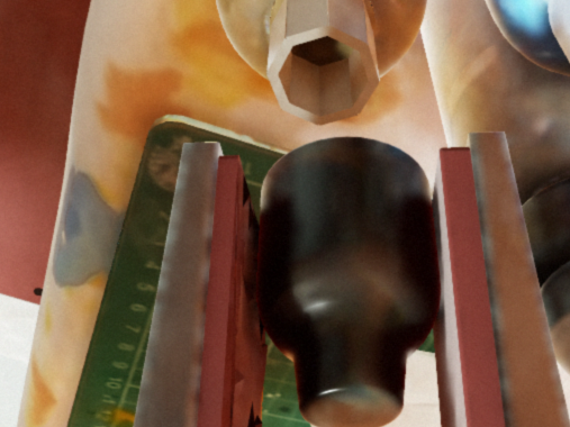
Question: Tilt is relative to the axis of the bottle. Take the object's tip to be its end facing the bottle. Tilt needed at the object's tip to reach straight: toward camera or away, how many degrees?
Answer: Away, 10°
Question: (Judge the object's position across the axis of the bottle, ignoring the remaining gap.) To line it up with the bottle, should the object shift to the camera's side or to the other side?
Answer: the camera's side
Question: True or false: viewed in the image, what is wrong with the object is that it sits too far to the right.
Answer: True
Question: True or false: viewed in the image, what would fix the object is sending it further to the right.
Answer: False
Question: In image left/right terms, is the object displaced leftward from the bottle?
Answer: No
